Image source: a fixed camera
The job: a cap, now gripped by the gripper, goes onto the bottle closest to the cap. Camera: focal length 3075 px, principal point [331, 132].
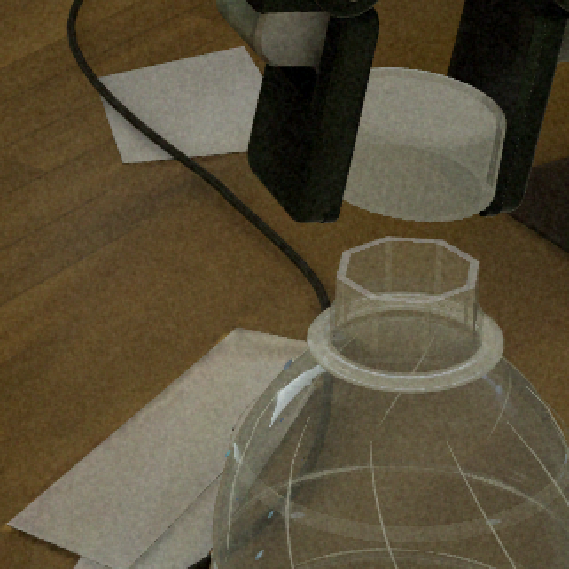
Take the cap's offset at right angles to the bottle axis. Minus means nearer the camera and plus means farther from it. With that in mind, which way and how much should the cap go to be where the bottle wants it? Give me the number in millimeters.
-3 mm
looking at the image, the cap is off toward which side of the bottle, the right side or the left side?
the left side
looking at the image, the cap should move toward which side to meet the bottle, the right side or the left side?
the right side
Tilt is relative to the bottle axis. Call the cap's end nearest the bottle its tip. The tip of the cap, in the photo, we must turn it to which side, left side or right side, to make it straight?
right
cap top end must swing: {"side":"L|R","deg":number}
{"side":"L","deg":8}
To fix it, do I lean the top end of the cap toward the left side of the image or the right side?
Left side
